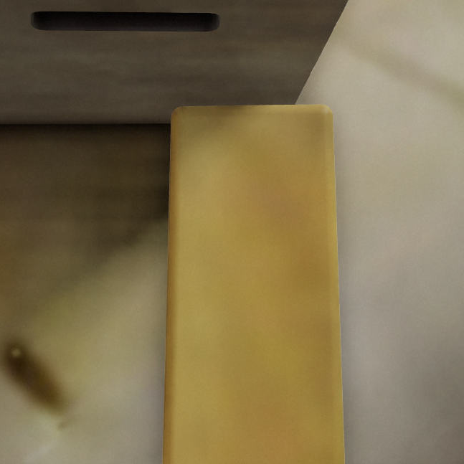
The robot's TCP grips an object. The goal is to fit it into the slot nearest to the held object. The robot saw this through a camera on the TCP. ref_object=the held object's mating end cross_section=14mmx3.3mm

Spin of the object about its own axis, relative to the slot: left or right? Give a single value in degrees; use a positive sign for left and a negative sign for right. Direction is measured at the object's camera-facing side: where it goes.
+3
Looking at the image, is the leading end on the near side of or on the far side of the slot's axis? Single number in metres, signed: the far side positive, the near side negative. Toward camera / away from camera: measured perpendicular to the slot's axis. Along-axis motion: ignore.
+0.0060
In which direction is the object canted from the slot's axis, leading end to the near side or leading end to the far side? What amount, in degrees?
Near side, 3°
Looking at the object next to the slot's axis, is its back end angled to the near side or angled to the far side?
Far side
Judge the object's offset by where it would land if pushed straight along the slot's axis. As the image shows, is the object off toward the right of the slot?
Yes
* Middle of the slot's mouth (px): (126, 21)
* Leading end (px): (252, 105)
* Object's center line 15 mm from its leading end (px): (253, 286)
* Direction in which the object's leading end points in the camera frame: [-0.01, -0.98, 0.22]
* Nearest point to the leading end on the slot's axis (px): (126, 85)
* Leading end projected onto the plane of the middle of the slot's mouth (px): (249, 45)
